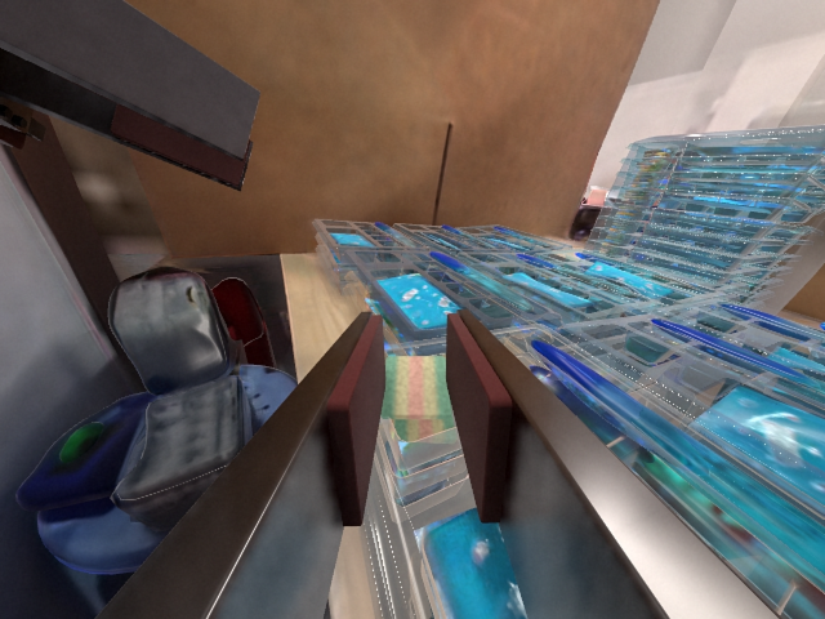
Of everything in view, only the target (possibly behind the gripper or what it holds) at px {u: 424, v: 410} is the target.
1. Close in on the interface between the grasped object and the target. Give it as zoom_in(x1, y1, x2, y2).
zoom_in(270, 290, 460, 480)
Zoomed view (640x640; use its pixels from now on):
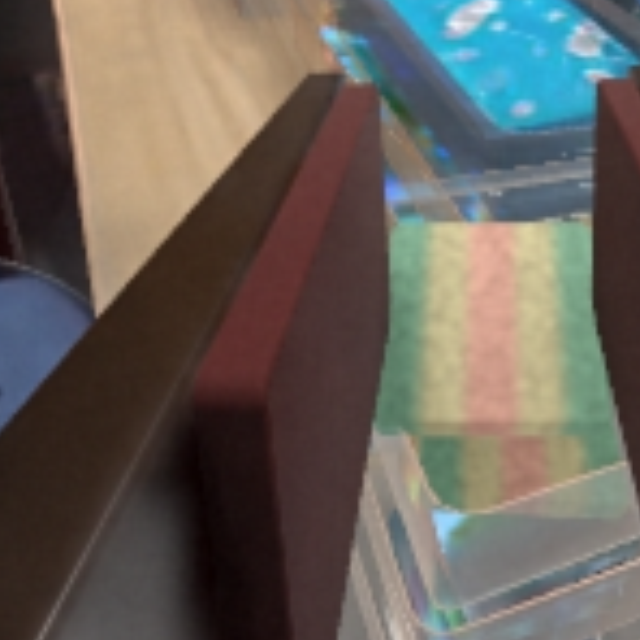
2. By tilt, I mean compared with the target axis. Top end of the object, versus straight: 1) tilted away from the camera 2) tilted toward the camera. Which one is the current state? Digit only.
2
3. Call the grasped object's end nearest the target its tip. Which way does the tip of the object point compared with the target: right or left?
Right
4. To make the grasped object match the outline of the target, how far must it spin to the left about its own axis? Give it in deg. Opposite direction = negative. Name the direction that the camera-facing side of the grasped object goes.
-1
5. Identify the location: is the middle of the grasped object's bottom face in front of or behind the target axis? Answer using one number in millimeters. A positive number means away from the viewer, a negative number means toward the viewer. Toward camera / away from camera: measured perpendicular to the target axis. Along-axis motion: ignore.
-3.8
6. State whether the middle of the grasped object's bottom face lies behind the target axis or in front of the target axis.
in front
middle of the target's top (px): [519, 406]
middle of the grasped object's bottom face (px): [491, 327]
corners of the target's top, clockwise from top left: [425, 325], [599, 335], [633, 505], [418, 495]
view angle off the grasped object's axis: 32°
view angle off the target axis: 41°
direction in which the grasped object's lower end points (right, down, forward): [0.01, 0.76, 0.65]
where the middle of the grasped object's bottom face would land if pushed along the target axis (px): [476, 428]
